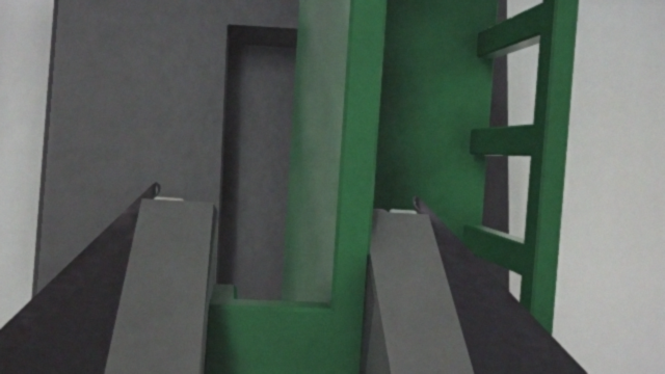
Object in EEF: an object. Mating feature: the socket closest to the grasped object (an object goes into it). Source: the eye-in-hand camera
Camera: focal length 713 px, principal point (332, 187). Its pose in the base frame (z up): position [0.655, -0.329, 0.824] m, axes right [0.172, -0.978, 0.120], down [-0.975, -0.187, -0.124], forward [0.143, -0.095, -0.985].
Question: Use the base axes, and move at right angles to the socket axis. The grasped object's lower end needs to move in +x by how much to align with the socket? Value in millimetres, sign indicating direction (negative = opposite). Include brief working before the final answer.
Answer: Move right ≈ -8.9 mm, along [0.17, -0.98, 0.00]
Move down in the image ≈ 8.6 mm, along [-0.98, -0.17, 0.00]
x: -8.9 × 0.17 + 8.6 × -0.98 = -9.9 mm
Answer: -9.9
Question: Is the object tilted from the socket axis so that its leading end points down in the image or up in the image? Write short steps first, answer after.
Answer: Leading end at (388, 136)
50 mm back along its center line: (510, 127)
If it were straight, that would be at (499, 26)
The difference has a component of 98.3 px down in the image
At about 11.03 px/mm, that's 98.3 / 11.03 = 8.9 mm
Its rear end leans asin(8.9 / 50) = 10° that way, so its leading end points up in the image
Answer: up
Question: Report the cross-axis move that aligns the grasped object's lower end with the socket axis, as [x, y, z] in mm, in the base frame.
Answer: [-10.0, 7.3, 0.0]
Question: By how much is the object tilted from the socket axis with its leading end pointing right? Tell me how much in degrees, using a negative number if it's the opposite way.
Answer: -1
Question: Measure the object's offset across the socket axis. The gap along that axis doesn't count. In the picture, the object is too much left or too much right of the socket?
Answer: Too much right
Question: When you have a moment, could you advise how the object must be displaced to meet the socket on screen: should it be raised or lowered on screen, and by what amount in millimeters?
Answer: Lowered, 8.6 mm
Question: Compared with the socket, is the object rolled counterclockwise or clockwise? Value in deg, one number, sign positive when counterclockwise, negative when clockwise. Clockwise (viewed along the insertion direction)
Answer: -1
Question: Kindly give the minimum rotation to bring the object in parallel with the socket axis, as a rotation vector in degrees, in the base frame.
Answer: [-3, 10, 0]
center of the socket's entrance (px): (315, 206)
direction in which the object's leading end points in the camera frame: [-0.14, -0.06, 0.99]
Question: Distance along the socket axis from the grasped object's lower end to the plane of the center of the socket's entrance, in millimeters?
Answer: Unclear when looking along the axis: probably 19 to 33 mm. A look from the side would help.
